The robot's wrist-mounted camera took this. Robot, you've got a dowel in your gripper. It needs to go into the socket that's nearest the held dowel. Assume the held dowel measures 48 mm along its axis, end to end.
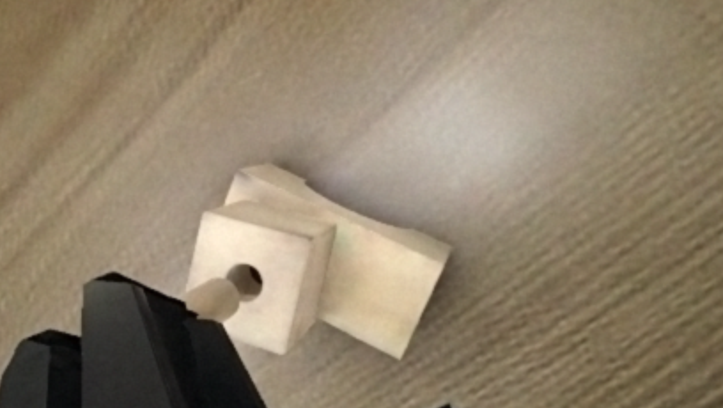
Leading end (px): (220, 297)
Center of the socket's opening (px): (243, 283)
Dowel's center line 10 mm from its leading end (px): (203, 308)
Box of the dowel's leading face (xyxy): [201, 276, 240, 318]
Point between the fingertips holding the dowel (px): (109, 314)
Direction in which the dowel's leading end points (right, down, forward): [0.36, -0.07, 0.93]
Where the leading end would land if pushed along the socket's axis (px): (253, 277)

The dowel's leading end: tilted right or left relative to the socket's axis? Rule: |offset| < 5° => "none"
none

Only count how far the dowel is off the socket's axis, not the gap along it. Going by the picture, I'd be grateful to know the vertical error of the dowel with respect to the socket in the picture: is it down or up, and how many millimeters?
Up, 1.5 mm

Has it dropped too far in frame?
No
